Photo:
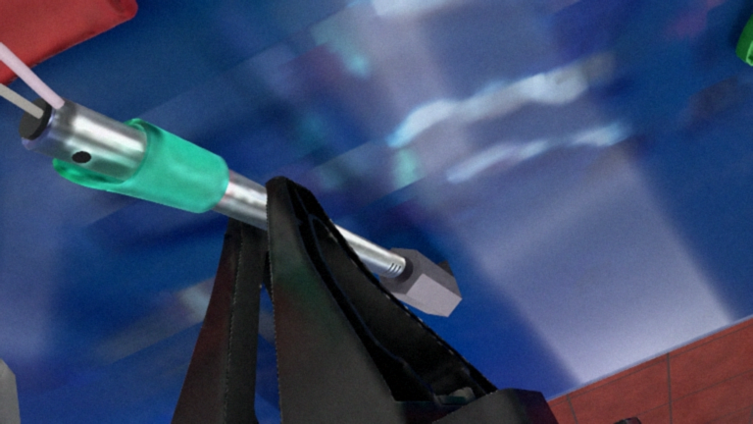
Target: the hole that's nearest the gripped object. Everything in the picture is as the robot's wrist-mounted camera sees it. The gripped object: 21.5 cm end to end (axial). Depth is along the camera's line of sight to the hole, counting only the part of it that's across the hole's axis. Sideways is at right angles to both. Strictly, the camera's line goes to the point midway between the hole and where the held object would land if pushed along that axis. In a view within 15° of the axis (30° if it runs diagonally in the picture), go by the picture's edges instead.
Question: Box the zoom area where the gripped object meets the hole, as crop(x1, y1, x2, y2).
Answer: crop(360, 200, 460, 300)
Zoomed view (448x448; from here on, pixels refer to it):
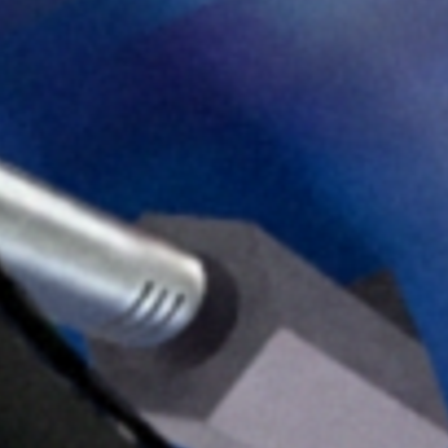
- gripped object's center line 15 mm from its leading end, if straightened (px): [72, 245]
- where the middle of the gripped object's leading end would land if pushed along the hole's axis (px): [191, 317]
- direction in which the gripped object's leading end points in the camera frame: [0.48, 0.27, 0.83]
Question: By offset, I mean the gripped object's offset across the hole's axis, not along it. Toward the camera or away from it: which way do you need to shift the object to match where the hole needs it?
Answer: Away
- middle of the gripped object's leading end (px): [155, 295]
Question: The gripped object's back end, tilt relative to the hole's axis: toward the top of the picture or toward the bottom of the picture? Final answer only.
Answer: down
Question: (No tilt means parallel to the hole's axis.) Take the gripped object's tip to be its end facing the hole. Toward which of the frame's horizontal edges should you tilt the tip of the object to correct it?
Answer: Toward the bottom edge
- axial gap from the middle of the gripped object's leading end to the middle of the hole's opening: 7.1 mm
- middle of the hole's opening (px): [174, 314]
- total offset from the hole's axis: 1.7 mm
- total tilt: 5°
